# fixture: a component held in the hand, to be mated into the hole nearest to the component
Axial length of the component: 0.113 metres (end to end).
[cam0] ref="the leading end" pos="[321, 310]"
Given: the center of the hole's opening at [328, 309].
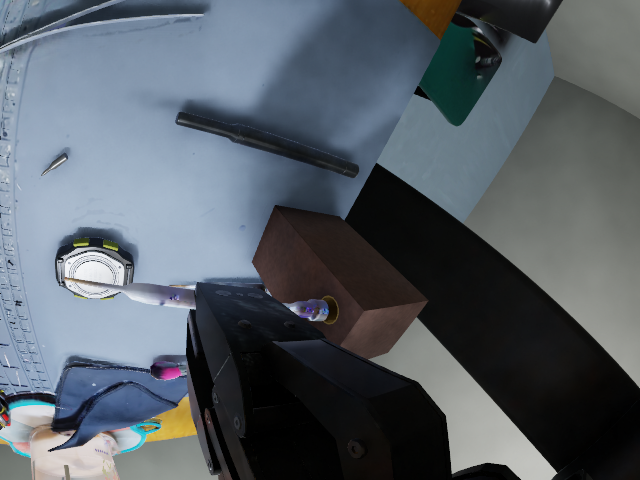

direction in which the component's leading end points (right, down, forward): [0.77, 0.18, 0.61]
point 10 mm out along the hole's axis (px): [312, 311]
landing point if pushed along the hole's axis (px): [325, 310]
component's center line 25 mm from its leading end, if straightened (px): [278, 314]
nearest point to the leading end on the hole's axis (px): [324, 310]

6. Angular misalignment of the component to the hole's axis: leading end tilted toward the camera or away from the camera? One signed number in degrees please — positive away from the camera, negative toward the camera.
-1.4

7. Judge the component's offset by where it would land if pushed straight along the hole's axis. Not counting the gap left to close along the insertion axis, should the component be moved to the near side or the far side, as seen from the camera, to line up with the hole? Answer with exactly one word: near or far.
near

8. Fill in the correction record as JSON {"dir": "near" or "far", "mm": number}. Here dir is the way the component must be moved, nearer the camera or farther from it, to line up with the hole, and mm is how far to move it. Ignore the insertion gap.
{"dir": "near", "mm": 2}

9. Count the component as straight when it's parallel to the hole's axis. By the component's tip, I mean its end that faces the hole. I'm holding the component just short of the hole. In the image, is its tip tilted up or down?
Down

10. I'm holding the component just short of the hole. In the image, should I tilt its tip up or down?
Up
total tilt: 6.9°
